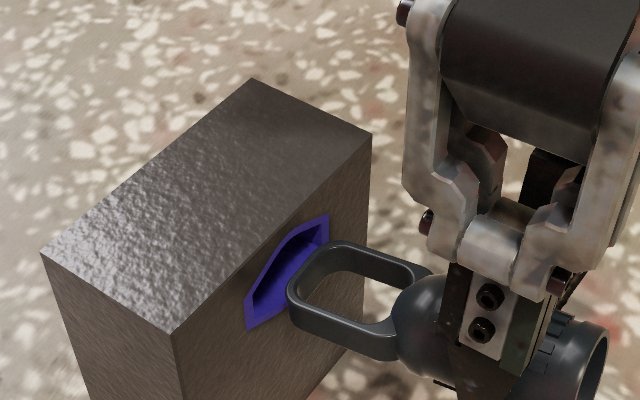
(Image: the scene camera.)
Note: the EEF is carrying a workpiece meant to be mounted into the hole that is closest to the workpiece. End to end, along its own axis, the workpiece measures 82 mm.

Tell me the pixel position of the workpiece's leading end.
[303, 276]
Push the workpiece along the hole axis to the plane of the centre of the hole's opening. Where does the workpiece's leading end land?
[290, 268]
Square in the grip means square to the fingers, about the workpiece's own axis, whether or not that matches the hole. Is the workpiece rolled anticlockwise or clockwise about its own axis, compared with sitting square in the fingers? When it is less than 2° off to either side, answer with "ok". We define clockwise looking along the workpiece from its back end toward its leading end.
anticlockwise
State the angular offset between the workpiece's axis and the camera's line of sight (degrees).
62.2
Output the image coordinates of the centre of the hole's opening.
[288, 270]
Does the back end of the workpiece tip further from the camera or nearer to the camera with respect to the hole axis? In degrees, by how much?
5.7° nearer
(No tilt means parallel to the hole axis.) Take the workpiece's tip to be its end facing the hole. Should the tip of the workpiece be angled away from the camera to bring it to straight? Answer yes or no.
no
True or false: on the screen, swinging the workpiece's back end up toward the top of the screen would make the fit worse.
True
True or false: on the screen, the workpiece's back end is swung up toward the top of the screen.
True
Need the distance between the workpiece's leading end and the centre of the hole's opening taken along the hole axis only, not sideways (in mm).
4.8
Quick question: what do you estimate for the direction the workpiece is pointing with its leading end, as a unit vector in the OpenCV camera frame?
[-0.84, -0.27, 0.48]
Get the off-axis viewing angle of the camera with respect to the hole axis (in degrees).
66.6
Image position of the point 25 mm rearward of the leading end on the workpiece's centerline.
[381, 305]
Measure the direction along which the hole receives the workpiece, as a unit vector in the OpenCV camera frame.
[-0.81, -0.42, 0.40]
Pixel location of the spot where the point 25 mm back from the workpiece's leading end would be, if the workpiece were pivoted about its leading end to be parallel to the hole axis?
[378, 318]
